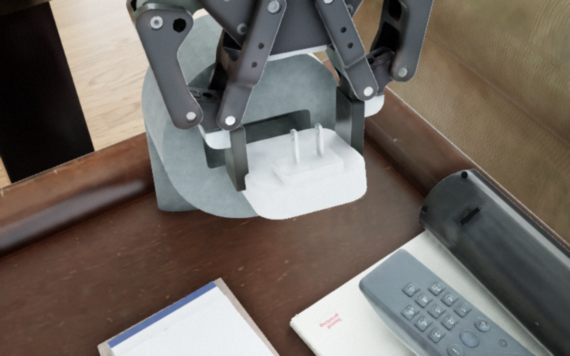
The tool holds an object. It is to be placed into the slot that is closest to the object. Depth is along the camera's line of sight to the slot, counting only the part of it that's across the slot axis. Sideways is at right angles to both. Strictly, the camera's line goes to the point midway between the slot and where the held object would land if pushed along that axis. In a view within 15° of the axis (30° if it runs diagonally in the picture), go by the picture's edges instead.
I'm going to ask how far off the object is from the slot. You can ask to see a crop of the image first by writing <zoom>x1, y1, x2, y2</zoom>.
<zoom>150, 50, 400, 300</zoom>
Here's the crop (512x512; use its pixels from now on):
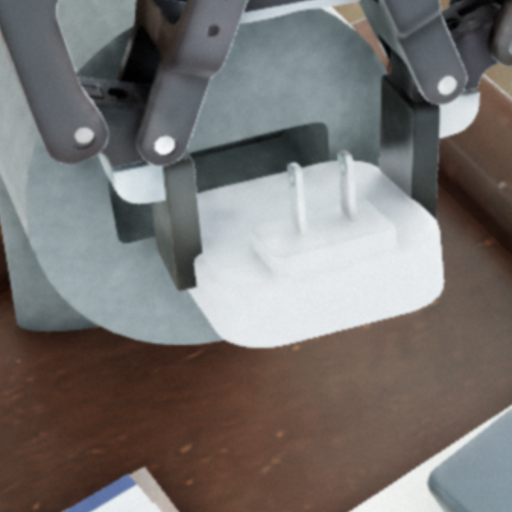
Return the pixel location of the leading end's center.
(268, 209)
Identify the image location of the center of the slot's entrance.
(223, 182)
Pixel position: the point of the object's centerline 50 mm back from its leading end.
(332, 276)
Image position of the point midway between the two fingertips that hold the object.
(295, 253)
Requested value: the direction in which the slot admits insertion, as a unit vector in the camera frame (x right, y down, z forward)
[-0.36, -0.52, 0.78]
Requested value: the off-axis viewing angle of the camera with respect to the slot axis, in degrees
35°
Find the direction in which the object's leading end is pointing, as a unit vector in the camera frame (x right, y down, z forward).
[-0.32, -0.36, 0.88]
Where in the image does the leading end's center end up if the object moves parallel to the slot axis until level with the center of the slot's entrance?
(263, 203)
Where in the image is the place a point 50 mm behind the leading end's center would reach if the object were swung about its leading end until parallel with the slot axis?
(340, 309)
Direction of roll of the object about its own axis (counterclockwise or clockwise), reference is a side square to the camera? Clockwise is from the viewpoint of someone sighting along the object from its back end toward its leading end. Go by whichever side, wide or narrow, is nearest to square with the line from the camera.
clockwise
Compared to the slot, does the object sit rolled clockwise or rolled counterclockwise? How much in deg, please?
clockwise, 1°
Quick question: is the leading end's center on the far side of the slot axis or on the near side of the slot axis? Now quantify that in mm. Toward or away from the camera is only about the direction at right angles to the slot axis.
far side, 13.8 mm
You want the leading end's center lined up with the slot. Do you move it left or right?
left
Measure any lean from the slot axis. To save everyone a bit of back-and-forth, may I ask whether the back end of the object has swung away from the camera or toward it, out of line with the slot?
Toward
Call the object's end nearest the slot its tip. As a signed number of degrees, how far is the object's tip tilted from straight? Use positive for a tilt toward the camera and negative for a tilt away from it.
-11°
